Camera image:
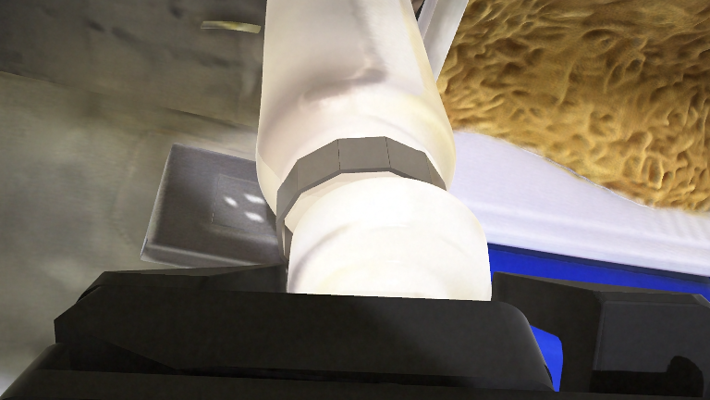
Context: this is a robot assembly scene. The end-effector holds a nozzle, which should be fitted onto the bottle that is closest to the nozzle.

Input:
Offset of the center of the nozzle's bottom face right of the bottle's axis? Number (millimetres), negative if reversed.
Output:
6.1

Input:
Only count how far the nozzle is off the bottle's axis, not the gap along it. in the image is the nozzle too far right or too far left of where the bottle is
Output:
too far right

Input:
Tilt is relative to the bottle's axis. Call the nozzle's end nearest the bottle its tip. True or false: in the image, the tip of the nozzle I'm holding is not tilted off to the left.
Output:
True

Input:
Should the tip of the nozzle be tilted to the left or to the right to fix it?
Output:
The tip should be tilted to the left.

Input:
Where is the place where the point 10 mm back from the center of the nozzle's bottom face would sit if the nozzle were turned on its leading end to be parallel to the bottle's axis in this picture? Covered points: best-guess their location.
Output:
(393, 282)

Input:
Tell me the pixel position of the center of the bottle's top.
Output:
(364, 236)

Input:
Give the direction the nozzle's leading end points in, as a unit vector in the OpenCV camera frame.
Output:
[0.04, -0.67, 0.75]

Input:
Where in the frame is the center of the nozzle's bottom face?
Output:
(389, 254)

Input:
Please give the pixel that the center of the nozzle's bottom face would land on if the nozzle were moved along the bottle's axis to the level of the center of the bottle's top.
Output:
(386, 235)

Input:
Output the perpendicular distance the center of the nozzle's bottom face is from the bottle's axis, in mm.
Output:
6.1 mm
